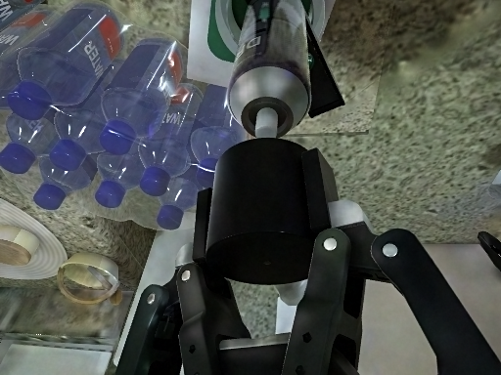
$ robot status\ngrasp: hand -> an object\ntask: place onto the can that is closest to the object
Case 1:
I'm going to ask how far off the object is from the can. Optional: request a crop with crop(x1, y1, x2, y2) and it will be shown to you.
crop(200, 70, 390, 260)
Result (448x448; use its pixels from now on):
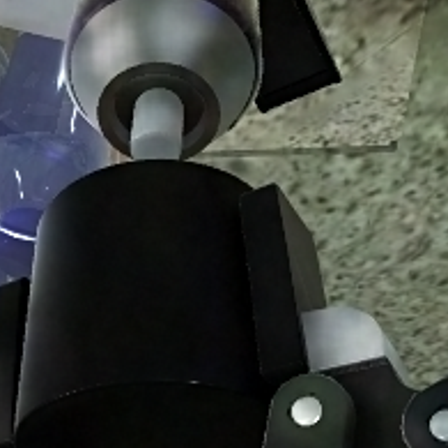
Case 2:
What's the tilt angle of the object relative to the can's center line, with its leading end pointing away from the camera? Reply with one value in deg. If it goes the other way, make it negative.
-4
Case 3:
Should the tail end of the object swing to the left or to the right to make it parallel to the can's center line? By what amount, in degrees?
3° left
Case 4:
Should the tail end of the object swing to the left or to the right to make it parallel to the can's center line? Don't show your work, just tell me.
left
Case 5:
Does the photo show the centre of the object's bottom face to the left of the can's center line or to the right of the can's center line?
right
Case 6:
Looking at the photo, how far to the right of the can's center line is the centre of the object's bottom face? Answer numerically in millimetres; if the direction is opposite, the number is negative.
2.0
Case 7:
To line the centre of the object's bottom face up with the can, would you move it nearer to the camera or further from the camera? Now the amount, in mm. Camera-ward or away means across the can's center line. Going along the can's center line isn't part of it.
4.6 mm nearer
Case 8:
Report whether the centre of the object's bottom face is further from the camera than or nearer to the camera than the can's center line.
further
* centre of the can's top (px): (155, 153)
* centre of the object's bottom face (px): (157, 246)
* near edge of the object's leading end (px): (165, 158)
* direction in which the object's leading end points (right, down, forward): [0.02, -0.80, 0.60]
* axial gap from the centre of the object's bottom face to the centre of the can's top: 25.3 mm
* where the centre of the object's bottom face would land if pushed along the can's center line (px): (162, 169)
